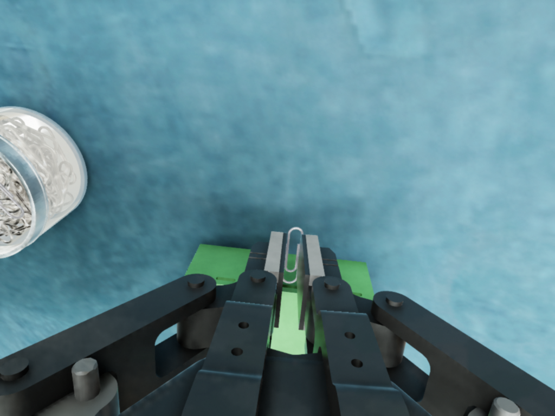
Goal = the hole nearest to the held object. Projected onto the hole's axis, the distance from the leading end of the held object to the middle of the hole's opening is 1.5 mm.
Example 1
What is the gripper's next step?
Twist the held object 8° clockwise, as seen from its tail end. Then push it straight in.
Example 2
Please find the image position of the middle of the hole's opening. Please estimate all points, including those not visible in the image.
(288, 286)
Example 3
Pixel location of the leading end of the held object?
(289, 283)
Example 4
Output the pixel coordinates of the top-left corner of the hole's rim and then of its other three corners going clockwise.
(279, 283), (298, 286), (298, 288), (279, 286)
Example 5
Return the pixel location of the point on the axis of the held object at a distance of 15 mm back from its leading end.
(292, 255)
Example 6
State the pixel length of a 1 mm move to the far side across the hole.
1.4
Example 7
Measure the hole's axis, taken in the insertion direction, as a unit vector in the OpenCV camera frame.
[-0.09, 0.90, 0.43]
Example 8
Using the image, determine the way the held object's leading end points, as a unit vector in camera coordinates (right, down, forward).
[-0.07, 0.90, 0.44]
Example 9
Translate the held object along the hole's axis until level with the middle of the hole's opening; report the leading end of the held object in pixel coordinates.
(288, 286)
